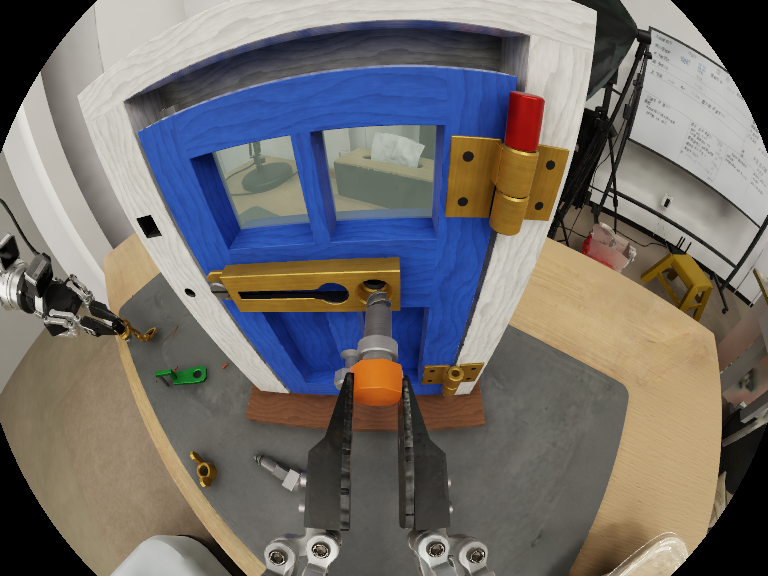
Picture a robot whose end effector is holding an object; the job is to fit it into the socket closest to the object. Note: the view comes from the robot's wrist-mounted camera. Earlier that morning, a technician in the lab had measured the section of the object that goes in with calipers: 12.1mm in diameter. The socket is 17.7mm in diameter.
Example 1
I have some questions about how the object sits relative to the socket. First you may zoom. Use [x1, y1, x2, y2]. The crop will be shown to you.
[340, 250, 460, 370]
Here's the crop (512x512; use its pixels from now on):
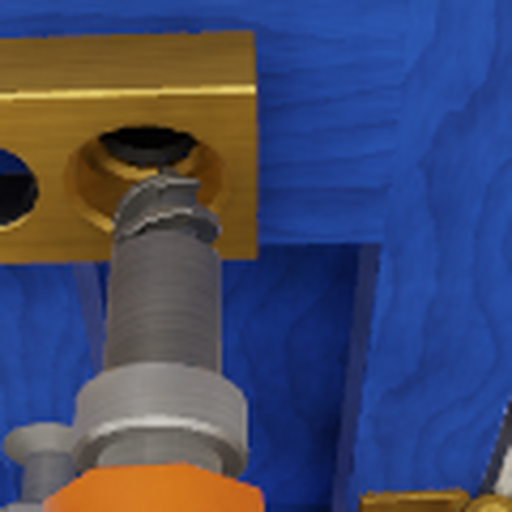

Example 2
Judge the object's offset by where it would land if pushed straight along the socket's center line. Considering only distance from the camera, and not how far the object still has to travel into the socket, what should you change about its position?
Move it farther from the camera

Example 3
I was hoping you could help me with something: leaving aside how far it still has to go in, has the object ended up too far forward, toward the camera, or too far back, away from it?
forward

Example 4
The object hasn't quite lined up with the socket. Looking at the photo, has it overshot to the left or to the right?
It has overshot to the right.

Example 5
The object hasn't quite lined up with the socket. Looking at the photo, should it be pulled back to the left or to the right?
It should be pulled back to the left.

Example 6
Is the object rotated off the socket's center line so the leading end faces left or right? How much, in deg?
0 degrees
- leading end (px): (167, 171)
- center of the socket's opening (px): (146, 181)
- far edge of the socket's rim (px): (145, 230)
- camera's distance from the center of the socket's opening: 14.0 cm
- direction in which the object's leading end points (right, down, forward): [0.01, -0.74, 0.68]
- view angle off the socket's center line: 48 degrees
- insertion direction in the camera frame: [0.01, -0.74, 0.68]

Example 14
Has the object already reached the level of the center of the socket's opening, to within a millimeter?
yes
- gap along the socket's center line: 0 mm
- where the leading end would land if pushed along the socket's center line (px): (167, 168)
